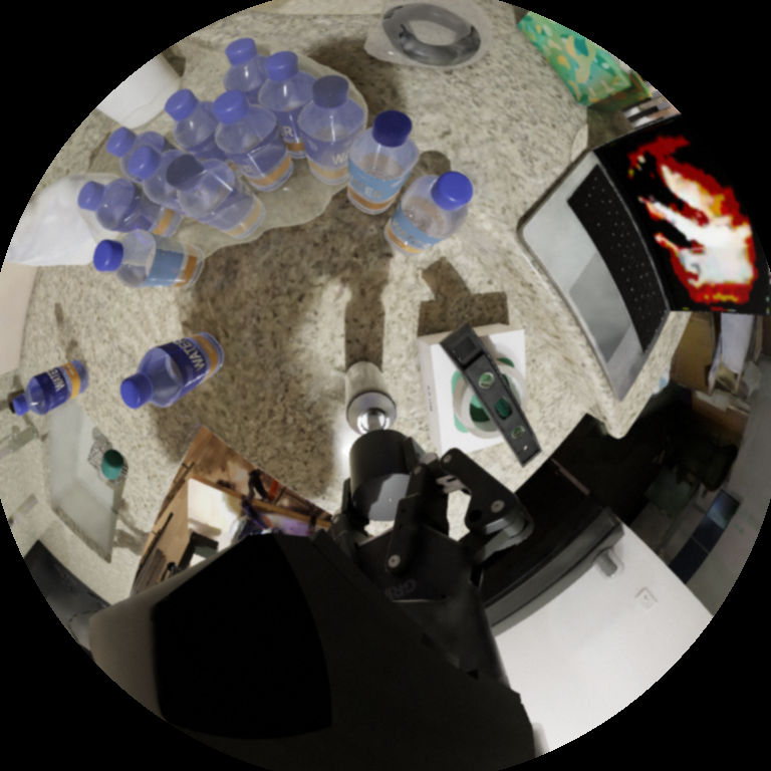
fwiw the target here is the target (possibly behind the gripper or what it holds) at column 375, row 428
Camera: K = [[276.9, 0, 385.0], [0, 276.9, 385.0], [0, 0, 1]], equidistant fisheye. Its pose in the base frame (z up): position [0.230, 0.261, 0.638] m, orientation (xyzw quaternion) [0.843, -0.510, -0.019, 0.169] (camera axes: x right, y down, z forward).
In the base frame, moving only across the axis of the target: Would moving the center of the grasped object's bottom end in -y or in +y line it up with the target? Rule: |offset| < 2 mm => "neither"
+y
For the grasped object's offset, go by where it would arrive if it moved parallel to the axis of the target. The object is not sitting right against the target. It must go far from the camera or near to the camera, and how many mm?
Near to the camera, by 6.8 mm.
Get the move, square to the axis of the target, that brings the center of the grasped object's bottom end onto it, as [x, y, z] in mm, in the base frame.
[5.3, 4.4, 0.0]
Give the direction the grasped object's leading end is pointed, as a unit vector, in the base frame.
[0.13, 0.07, -0.99]
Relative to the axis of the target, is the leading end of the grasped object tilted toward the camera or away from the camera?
Toward
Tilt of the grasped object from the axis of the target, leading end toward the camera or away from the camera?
Toward
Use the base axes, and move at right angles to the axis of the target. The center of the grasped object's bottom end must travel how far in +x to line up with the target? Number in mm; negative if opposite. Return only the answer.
5.3
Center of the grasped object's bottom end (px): [381, 455]
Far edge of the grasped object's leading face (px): [386, 476]
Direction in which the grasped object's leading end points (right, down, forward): [-0.14, -0.44, 0.89]
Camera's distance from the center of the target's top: 24.6 cm
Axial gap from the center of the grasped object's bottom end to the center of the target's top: 33.6 mm
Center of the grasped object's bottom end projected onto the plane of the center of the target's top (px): [376, 435]
